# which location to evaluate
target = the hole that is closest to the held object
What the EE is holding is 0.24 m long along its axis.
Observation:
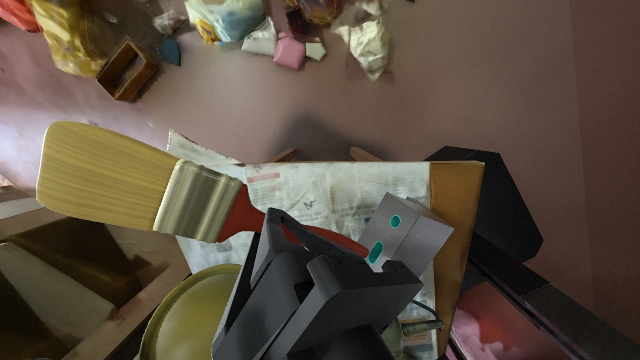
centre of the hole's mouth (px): (375, 252)
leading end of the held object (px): (367, 254)
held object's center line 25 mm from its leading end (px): (349, 248)
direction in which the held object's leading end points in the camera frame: [0.85, 0.37, 0.38]
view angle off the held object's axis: 48°
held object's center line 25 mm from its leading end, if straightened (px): (348, 249)
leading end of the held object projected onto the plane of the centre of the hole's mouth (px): (373, 255)
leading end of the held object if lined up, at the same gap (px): (369, 251)
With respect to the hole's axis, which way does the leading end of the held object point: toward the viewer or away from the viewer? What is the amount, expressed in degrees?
away, 1°
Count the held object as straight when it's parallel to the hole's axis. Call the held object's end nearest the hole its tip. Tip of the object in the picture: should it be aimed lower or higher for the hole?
higher
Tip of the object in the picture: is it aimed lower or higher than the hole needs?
lower
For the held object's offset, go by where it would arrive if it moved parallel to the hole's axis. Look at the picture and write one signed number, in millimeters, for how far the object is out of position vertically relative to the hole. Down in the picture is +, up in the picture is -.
+3 mm
